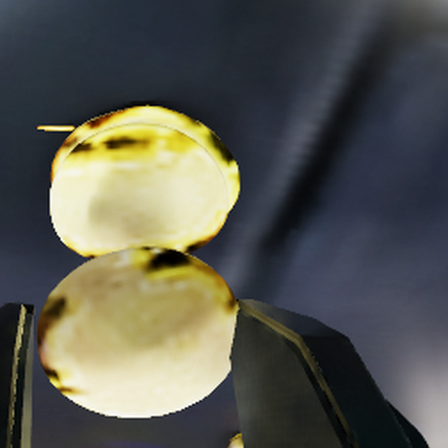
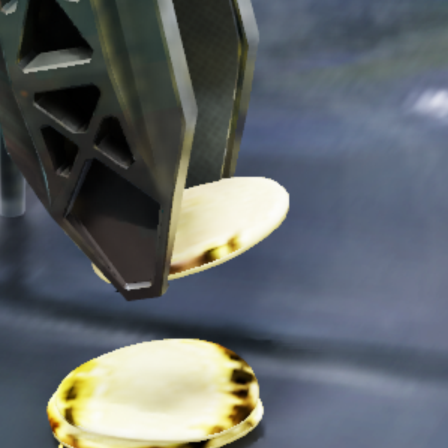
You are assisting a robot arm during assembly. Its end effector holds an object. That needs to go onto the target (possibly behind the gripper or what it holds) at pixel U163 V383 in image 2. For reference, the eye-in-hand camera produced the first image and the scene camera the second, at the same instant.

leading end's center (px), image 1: x=141, y=333
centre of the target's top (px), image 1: x=139, y=210
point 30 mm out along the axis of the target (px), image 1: x=143, y=329
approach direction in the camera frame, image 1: [0.04, -0.69, 0.73]
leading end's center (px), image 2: x=194, y=240
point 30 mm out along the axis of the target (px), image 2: x=154, y=212
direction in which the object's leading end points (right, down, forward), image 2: [0.36, 0.86, 0.36]
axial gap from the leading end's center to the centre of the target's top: 25.5 mm
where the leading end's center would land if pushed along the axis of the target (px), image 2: x=200, y=384
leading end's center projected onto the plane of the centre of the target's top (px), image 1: x=138, y=234

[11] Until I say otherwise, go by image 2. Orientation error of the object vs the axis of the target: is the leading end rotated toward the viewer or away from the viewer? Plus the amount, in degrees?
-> toward, 3°

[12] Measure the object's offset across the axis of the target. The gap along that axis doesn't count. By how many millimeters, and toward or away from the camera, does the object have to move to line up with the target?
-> 1.3 mm away from the camera.

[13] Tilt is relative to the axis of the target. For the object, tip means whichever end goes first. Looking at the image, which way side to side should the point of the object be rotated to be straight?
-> Left

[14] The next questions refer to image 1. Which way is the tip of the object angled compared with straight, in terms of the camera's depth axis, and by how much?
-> Away from the camera, 17°

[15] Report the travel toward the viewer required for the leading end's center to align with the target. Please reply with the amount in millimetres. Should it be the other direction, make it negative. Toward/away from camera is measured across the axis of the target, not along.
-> 6.1

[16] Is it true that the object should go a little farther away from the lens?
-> No
